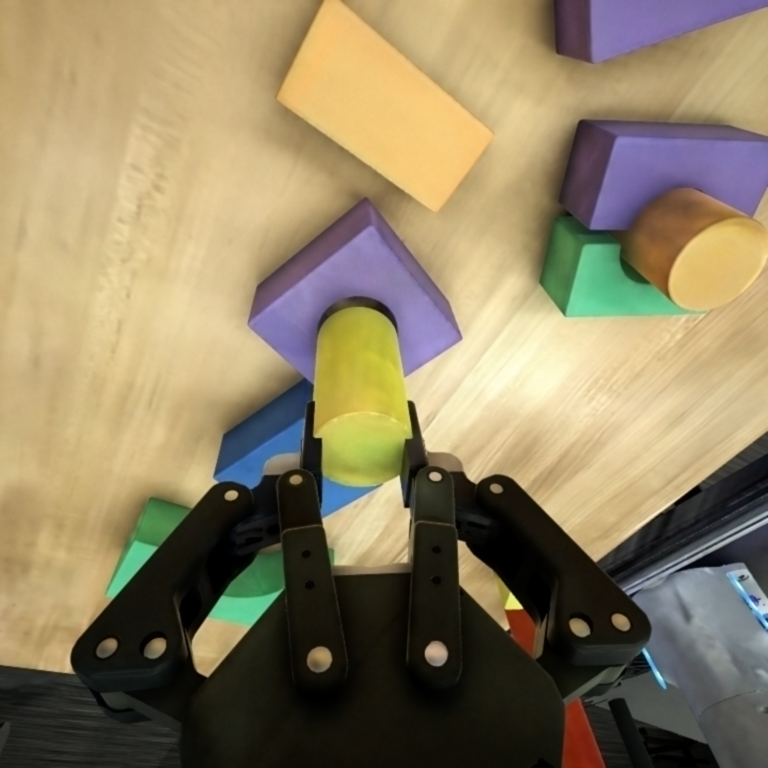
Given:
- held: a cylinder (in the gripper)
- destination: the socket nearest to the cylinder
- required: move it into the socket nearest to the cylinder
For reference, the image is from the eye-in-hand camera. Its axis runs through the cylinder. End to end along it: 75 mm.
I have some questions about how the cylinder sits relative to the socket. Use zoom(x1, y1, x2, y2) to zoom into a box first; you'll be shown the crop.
zoom(210, 220, 500, 510)
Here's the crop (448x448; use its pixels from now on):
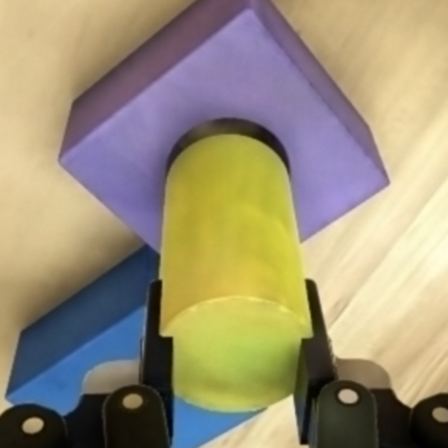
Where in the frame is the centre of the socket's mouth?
(228, 173)
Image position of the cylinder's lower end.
(227, 187)
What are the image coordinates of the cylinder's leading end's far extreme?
(231, 236)
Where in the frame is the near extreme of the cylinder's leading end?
(224, 132)
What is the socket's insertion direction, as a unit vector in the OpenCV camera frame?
[-0.08, -0.61, 0.79]
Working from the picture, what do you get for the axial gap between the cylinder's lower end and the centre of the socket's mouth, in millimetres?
5 mm
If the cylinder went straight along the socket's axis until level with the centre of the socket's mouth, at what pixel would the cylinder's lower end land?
(227, 178)
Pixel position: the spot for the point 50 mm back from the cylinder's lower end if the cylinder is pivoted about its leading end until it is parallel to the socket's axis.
(235, 291)
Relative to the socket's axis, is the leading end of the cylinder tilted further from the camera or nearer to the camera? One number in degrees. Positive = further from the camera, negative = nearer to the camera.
0
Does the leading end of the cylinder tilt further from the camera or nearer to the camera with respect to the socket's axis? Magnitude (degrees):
0°
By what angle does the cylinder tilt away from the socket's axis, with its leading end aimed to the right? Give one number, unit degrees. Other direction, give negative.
1
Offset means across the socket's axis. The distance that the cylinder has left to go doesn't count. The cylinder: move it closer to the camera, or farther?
Closer
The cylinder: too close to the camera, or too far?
Too far
